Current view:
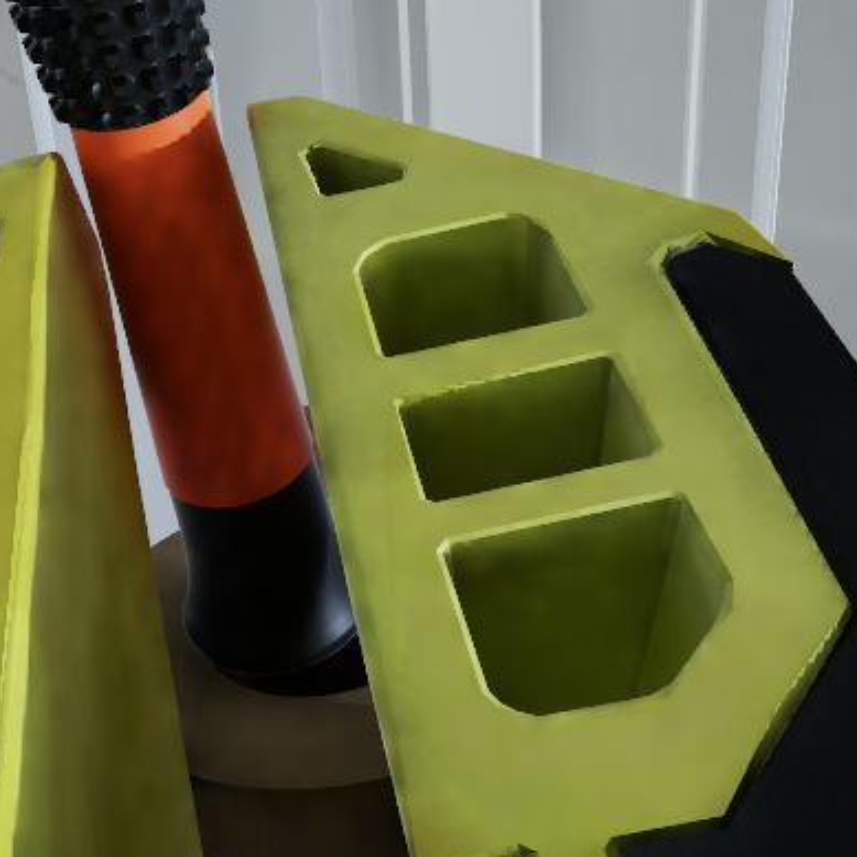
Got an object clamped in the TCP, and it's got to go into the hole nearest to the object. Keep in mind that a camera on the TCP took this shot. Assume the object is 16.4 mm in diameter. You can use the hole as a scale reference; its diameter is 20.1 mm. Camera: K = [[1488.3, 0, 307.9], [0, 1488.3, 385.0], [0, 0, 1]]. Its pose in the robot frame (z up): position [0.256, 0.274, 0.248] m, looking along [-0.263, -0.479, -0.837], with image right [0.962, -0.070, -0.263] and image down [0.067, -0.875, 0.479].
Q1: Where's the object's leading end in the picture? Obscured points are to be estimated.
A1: [280, 610]

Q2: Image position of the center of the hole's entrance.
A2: [315, 619]

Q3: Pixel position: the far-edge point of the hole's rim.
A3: [306, 553]

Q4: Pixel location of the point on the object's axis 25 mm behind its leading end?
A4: [213, 374]

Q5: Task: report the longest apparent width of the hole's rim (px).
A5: 234

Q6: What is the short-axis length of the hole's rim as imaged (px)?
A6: 143

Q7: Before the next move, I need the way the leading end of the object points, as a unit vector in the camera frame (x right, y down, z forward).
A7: [0.19, 0.80, 0.57]

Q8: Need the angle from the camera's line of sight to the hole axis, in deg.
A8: 53

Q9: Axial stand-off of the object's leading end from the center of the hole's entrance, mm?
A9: 1.4 mm

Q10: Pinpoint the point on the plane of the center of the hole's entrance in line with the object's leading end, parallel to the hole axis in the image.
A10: [282, 622]

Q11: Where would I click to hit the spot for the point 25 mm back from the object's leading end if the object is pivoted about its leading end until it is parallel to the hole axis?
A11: [246, 351]

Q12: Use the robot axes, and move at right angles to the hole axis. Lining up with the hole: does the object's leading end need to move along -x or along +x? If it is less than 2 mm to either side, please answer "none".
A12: +x

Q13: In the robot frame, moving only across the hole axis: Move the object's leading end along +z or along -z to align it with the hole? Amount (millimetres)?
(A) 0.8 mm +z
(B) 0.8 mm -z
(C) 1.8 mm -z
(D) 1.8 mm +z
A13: B

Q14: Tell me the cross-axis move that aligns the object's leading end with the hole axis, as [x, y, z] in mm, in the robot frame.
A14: [2.7, 0.1, -0.8]

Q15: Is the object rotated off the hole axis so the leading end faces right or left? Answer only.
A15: right

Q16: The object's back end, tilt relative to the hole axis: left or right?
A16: left

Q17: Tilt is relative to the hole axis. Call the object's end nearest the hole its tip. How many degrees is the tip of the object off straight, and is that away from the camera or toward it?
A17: 6°, away from the camera

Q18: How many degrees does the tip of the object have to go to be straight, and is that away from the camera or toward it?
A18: 6°, toward the camera

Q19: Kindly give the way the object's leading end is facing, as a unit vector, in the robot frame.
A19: [0.09, -0.99, -0.14]
